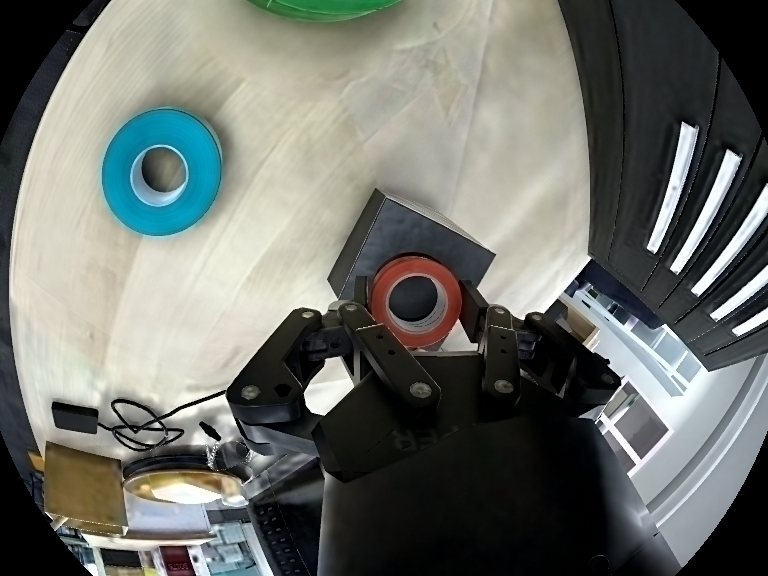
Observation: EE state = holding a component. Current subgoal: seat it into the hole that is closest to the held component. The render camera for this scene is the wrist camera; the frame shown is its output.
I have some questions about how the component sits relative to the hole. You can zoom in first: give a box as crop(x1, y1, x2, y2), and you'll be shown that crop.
crop(330, 200, 490, 360)
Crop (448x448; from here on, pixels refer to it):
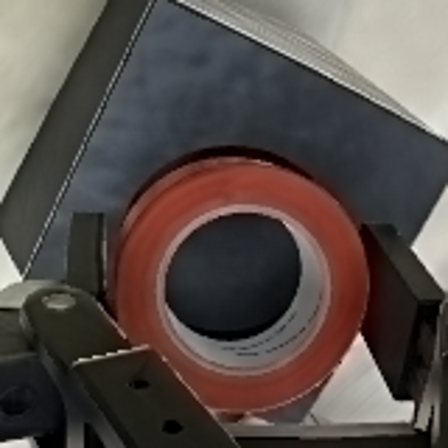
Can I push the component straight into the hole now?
No. Tilt the component's rear end 6 deg left and 9 deg farther from the camera, pivoting on its leading end. Move the component 0.8 mm right and 1.1 mm farther from the camera. Then push it straight in.
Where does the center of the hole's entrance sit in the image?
(229, 252)
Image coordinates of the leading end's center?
(230, 271)
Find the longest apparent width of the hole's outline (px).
221
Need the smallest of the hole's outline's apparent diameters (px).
204
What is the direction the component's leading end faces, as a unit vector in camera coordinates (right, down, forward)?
[-0.05, -0.17, 0.98]
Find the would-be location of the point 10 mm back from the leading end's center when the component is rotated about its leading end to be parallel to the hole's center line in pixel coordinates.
(234, 288)
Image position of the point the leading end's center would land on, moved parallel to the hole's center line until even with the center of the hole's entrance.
(225, 249)
